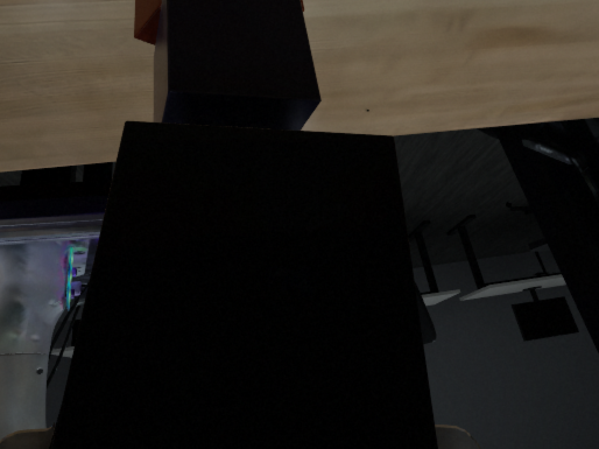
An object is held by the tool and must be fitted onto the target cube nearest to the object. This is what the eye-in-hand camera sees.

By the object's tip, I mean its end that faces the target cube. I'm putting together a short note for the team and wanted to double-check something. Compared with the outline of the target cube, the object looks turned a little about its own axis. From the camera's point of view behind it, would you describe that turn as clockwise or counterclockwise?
Counterclockwise

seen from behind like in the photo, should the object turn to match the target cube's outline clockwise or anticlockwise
clockwise

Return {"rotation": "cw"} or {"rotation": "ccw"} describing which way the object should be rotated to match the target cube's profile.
{"rotation": "cw"}

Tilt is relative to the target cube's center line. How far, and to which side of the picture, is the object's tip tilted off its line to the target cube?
8° to the right

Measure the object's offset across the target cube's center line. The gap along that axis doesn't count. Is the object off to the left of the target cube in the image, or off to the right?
It's off to the right.

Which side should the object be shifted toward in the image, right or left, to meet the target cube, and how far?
Left, 6.1 mm

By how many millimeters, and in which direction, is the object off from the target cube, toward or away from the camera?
13.0 mm toward the camera

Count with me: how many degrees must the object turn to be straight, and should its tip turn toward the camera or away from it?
3 degrees, toward the camera.
